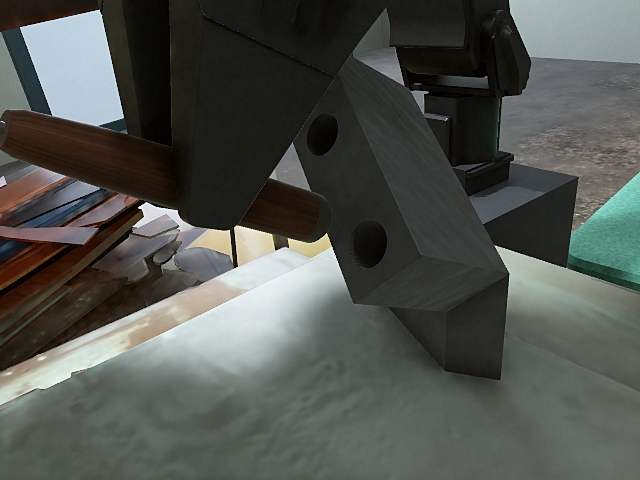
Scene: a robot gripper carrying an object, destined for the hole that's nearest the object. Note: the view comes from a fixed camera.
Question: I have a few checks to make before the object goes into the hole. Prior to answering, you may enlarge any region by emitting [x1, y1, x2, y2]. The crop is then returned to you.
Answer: [260, 140, 450, 330]
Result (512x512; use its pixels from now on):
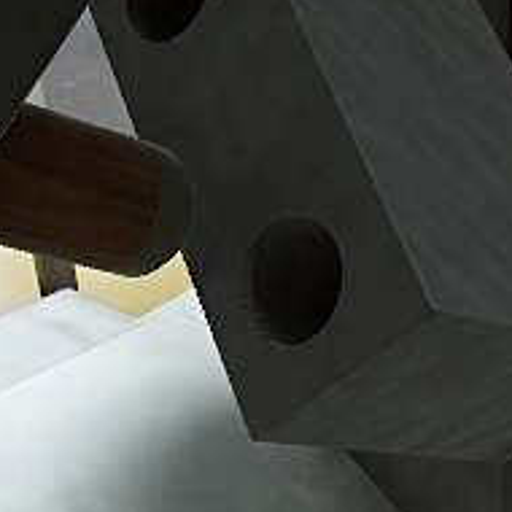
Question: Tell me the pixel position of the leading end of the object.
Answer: (156, 215)
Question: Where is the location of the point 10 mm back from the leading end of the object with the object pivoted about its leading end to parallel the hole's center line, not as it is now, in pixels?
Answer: (73, 196)
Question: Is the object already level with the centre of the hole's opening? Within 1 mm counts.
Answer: No
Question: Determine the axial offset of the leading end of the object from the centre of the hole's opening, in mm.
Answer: 16.8 mm
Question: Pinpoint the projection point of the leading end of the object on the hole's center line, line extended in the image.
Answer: (168, 255)
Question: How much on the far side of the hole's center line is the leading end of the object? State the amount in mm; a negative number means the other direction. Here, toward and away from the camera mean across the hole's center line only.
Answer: 2.6
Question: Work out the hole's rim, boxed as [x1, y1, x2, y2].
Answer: [239, 215, 341, 346]
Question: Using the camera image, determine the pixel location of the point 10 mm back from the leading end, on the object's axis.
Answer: (76, 192)
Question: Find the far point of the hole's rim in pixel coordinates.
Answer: (241, 269)
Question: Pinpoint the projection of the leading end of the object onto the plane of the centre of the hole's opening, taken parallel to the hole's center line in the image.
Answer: (276, 243)
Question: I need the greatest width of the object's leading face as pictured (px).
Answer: 127 px
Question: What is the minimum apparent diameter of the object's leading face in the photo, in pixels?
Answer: 90 px
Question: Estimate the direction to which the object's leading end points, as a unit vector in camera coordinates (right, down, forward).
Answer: [0.67, 0.17, 0.72]
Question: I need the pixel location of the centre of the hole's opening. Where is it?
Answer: (289, 280)
